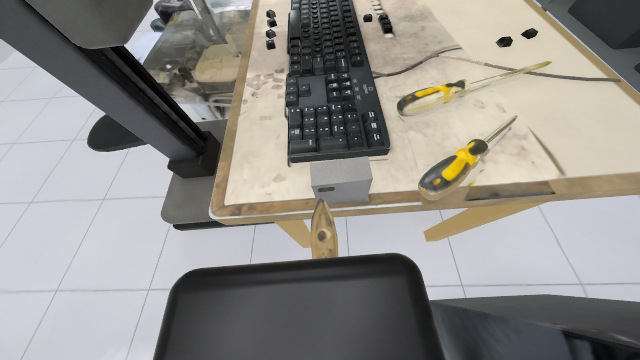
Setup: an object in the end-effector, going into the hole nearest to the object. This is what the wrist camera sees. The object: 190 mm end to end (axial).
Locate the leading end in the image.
(321, 198)
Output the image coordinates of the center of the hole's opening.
(326, 189)
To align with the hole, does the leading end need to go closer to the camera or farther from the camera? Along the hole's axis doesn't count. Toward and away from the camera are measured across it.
Farther
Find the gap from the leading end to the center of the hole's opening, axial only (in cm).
1.17 cm
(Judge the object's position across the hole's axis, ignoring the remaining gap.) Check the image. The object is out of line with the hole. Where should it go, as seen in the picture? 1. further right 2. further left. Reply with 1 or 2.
1
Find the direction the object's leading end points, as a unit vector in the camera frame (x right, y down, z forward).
[-0.07, -0.92, 0.38]
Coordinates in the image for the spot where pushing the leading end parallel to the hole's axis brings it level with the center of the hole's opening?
(320, 186)
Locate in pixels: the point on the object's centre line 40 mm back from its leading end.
(324, 244)
